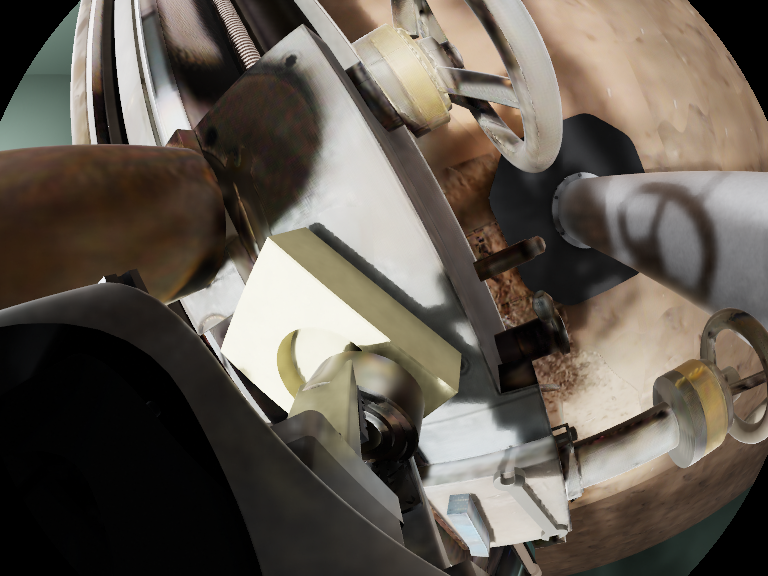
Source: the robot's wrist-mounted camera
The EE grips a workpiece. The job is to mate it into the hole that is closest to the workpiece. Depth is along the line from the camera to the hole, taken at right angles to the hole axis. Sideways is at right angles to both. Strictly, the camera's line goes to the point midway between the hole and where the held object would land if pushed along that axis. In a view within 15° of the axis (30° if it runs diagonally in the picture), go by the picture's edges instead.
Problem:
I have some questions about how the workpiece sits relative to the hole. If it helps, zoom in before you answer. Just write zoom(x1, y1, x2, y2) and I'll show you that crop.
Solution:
zoom(190, 206, 560, 576)
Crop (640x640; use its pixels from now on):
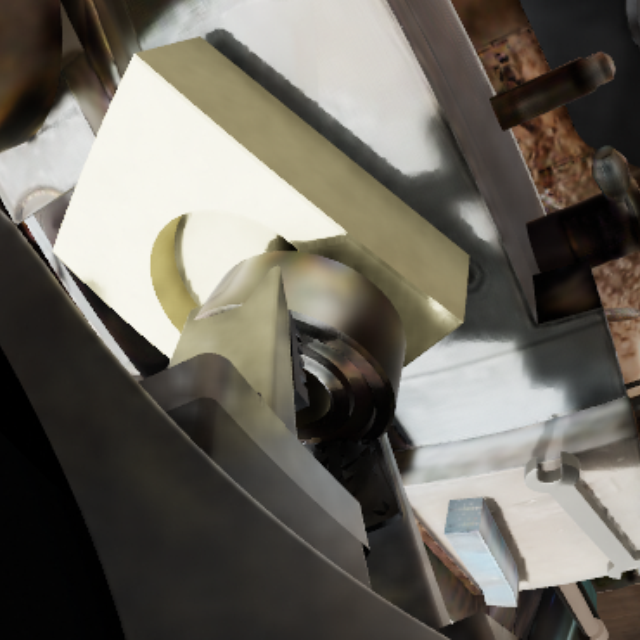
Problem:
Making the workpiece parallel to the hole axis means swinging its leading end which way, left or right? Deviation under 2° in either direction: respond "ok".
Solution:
Right
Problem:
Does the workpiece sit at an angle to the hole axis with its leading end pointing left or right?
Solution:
Left
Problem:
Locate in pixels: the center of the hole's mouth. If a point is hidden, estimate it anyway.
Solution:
x=234, y=301
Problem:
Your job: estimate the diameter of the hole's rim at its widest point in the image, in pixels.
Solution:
204 px
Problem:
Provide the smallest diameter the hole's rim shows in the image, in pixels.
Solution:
140 px
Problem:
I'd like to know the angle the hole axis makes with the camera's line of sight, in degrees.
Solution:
46°
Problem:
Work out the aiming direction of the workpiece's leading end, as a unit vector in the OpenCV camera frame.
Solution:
[0.21, -0.33, 0.92]
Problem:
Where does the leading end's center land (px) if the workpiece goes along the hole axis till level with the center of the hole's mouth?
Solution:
x=309, y=325
